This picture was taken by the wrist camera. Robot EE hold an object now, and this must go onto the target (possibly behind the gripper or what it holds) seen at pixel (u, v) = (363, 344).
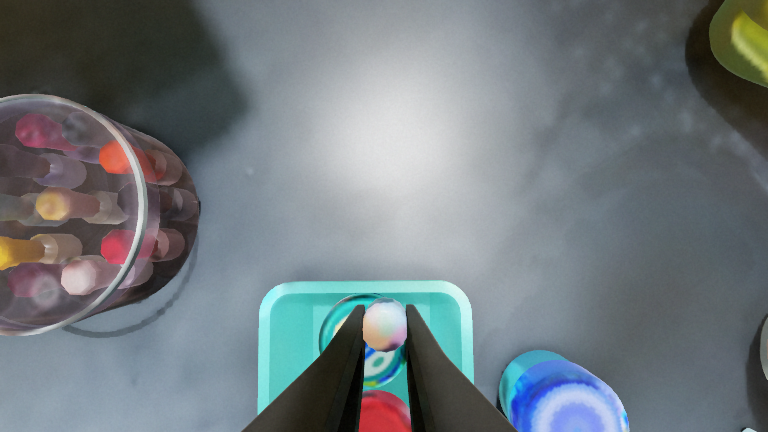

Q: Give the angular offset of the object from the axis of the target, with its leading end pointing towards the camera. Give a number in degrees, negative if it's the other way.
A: 0.9
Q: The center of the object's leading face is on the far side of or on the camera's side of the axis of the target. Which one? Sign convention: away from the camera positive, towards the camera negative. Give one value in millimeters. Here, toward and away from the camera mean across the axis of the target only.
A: -10.8
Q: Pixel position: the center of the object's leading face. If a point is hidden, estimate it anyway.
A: (385, 318)
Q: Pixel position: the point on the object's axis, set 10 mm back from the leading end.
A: (384, 327)
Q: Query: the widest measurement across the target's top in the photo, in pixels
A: 93 px
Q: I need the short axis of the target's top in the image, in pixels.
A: 90 px
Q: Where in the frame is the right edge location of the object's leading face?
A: (407, 322)
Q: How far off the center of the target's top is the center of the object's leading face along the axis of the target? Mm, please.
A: 0.4 mm
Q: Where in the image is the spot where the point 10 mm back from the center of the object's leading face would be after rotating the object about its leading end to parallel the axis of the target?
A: (385, 327)
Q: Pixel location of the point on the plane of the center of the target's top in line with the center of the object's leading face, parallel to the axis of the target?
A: (385, 318)
